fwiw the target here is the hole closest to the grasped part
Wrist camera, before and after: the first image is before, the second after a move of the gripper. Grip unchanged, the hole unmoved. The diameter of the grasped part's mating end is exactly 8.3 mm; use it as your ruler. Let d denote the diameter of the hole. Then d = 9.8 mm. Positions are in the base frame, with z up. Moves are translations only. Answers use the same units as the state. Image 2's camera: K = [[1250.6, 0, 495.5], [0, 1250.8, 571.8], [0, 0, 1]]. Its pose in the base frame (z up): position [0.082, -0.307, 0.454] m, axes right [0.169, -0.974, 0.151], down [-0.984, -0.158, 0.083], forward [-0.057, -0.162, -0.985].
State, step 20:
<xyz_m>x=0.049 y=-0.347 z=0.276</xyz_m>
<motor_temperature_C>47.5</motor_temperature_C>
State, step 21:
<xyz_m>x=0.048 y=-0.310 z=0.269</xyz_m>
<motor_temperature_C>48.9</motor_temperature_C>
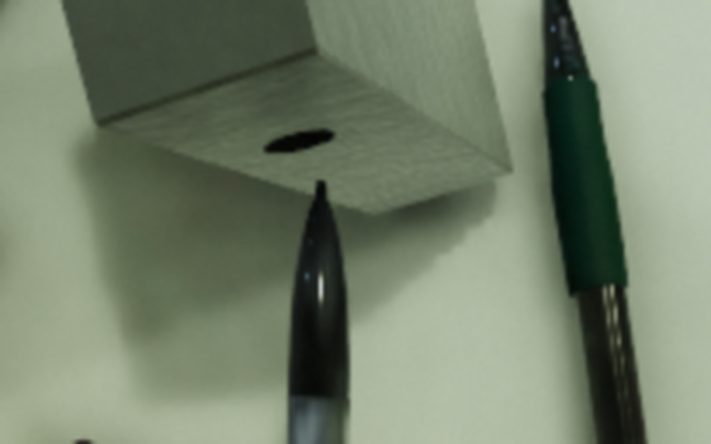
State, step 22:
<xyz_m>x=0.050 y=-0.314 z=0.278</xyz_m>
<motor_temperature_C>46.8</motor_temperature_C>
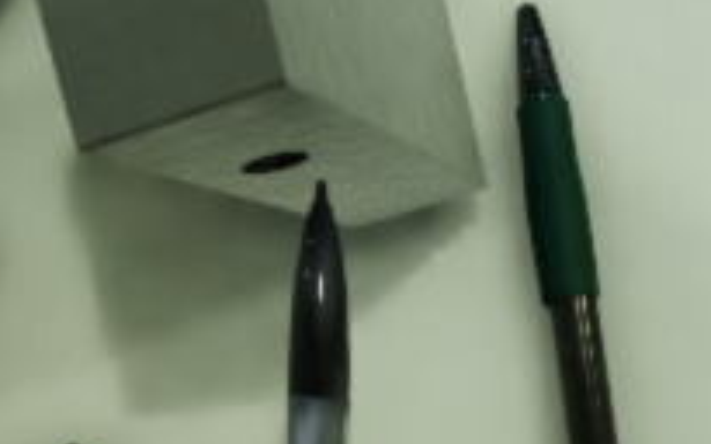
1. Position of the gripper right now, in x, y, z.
x=0.050 y=-0.314 z=0.278

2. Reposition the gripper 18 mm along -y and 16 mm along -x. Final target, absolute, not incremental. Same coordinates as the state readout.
x=0.034 y=-0.332 z=0.278
